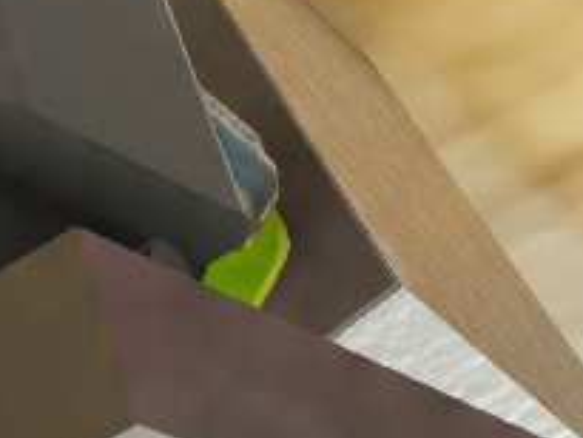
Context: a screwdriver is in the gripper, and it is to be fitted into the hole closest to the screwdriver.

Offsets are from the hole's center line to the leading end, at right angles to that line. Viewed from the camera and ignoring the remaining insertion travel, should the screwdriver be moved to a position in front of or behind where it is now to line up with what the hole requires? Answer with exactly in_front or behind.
behind

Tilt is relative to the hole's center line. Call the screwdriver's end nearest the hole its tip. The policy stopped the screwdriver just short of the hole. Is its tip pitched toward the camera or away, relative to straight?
Its tip is pitched toward the camera.

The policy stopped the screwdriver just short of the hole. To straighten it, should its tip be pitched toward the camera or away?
Its tip should be pitched away from the camera.

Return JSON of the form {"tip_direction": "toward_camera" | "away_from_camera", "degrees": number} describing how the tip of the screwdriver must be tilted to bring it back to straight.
{"tip_direction": "away_from_camera", "degrees": 4.4}

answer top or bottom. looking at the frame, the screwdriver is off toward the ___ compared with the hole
top

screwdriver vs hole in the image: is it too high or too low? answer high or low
high

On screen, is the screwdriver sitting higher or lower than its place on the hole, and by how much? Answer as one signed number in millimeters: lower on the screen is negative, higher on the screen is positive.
+6.7 mm
